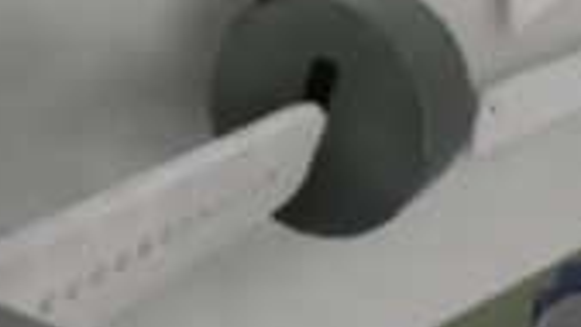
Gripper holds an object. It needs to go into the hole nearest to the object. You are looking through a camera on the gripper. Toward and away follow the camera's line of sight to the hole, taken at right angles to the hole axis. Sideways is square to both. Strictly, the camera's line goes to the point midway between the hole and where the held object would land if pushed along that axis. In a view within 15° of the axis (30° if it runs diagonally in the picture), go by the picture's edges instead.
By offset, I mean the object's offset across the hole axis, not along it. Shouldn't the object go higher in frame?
Yes

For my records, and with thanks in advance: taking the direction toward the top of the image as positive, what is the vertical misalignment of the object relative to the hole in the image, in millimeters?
-4.2 mm
